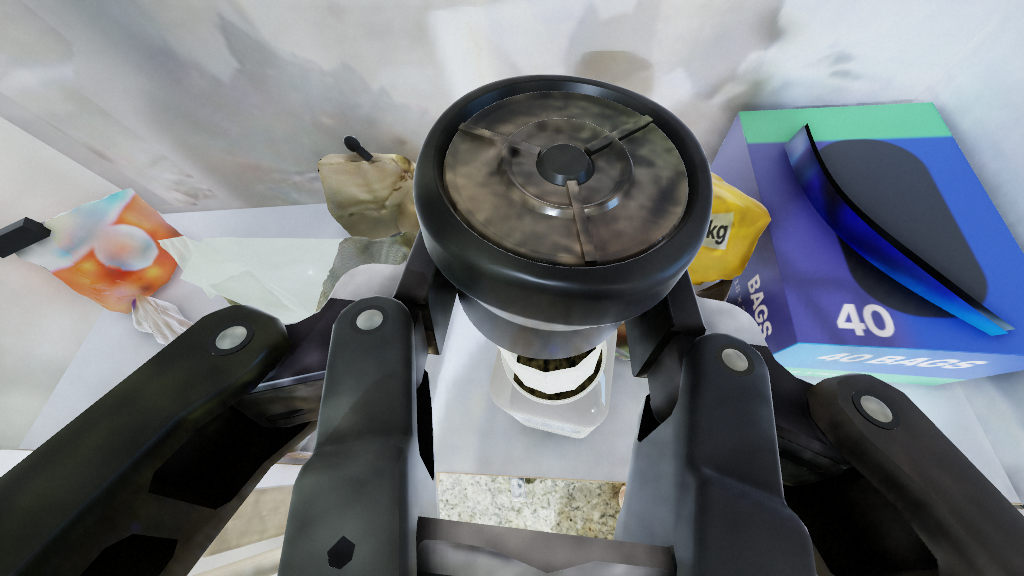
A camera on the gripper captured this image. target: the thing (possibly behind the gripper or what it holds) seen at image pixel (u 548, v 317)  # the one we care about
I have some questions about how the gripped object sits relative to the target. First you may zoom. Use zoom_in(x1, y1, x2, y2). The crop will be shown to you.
zoom_in(360, 130, 700, 470)
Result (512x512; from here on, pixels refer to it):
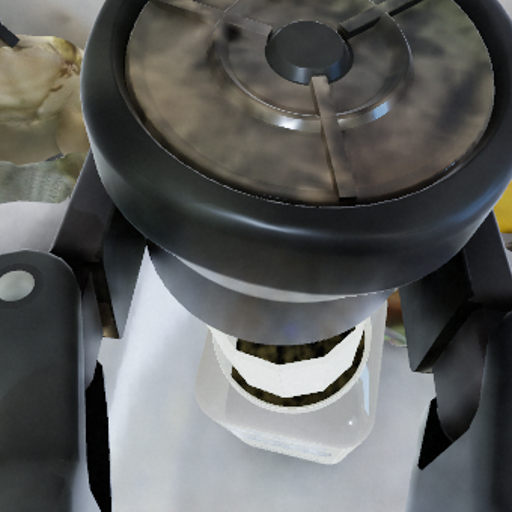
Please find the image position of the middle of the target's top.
(284, 282)
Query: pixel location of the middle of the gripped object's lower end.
(276, 218)
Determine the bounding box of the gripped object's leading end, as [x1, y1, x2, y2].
[144, 119, 407, 346]
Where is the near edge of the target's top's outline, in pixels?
(294, 371)
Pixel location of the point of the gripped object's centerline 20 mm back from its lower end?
(290, 147)
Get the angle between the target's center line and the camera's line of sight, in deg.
21
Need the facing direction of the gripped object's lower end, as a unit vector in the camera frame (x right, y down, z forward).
[-0.02, 0.48, 0.88]
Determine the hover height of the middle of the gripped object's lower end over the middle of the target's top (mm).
32.6
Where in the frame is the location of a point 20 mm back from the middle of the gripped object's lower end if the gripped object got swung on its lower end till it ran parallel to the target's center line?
(269, 152)
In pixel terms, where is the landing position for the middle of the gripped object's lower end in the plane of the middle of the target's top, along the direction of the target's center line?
(284, 284)
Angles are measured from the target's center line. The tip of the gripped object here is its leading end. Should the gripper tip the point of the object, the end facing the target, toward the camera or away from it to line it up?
Away from it
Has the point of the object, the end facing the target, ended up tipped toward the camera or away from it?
Toward the camera
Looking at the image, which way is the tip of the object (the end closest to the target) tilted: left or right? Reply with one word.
left
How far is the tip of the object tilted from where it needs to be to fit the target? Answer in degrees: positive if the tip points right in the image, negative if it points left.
-9°
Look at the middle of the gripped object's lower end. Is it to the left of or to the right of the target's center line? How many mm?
0.1 mm left
